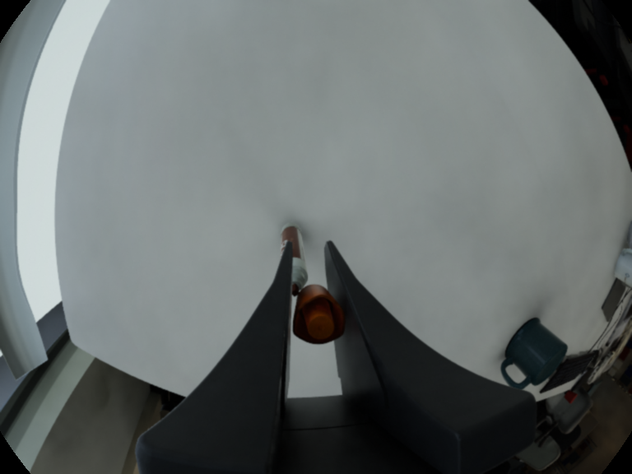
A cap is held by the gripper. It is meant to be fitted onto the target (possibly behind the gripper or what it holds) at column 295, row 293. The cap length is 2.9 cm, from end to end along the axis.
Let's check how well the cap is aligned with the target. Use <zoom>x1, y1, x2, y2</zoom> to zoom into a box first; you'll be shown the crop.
<zoom>230, 230, 370, 370</zoom>
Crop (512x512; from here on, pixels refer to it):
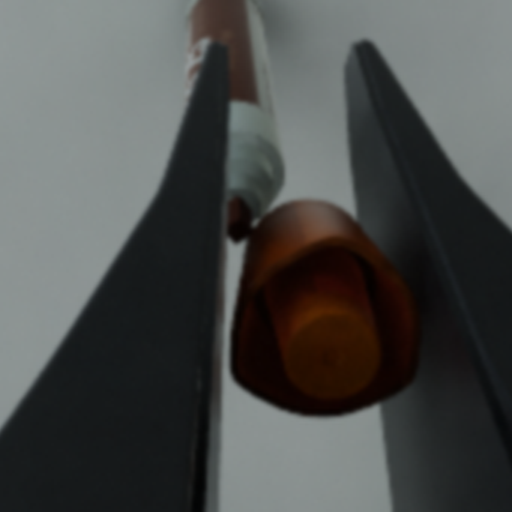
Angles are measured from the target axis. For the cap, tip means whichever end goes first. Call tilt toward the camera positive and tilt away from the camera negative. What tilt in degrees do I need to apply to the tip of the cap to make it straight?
+13.6°
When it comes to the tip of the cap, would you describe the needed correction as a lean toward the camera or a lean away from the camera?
Toward
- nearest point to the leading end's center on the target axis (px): (245, 329)
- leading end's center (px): (306, 258)
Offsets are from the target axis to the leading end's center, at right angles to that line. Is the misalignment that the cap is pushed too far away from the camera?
No
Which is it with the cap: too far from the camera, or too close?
Too close to the camera, 10 mm.
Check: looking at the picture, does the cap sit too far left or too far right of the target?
Too far right
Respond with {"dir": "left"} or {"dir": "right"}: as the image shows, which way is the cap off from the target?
{"dir": "right"}
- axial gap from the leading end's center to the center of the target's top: 24 mm
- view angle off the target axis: 31.0°
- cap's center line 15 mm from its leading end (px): (318, 303)
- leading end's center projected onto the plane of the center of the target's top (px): (289, 168)
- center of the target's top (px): (238, 232)
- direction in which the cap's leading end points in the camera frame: [-0.09, -0.08, 0.99]
